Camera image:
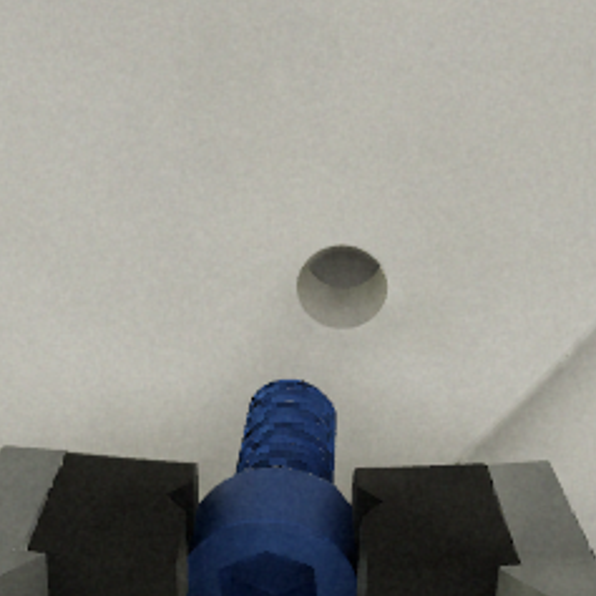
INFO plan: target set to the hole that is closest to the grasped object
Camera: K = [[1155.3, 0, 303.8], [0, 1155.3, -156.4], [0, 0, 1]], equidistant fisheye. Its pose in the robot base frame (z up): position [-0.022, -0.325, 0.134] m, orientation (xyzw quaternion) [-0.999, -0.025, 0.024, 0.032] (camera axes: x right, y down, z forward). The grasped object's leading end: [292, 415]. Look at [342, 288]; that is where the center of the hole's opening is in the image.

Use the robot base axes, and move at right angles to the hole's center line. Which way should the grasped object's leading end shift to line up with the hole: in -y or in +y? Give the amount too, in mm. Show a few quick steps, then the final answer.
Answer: Move right ≈ 3.5 mm, along [1.00, -0.03, 0.00]
Move away from the camera ≈ -8.5 mm, along [-0.03, -1.00, 0.00]
y: 3.5 × -0.03 + -8.5 × -1.0 = 8.4 mm
Final answer: 8.4 mm +y
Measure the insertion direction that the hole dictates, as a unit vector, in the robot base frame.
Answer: [0.00, 0.00, -1.00]
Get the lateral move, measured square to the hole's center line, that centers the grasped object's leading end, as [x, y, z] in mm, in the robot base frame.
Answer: [3.8, 8.3, 0.0]
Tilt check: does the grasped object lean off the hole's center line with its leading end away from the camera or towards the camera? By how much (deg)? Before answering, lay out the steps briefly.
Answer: If it were straight, the grasped object would be seen about 25° from end-on
It's seen about 28° from end-on
Its tail end leans 28 - 25 = 3° away from the camera, so its leading end points towards the camera
Final answer: 3 deg towards
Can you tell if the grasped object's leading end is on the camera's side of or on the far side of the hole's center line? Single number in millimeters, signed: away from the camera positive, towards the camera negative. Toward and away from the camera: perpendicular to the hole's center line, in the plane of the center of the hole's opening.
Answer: 8.5
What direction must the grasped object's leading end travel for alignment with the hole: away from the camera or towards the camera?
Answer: Towards
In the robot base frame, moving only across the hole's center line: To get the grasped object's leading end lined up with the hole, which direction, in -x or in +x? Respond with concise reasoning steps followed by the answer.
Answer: Move right ≈ 3.5 mm, along [1.00, -0.03, 0.00]
Move away from the camera ≈ -8.5 mm, along [-0.03, -1.00, 0.00]
x: 3.5 × 1.0 + -8.5 × -0.03 = 3.8 mm
Final answer: +x
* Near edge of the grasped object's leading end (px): [296, 376]
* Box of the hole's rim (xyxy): [297, 246, 386, 328]
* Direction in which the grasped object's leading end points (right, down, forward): [0.05, 0.01, 1.00]
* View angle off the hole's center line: 18 deg
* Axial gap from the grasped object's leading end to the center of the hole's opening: 14.1 mm
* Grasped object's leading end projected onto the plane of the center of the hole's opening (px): [300, 360]
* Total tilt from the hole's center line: 3 deg
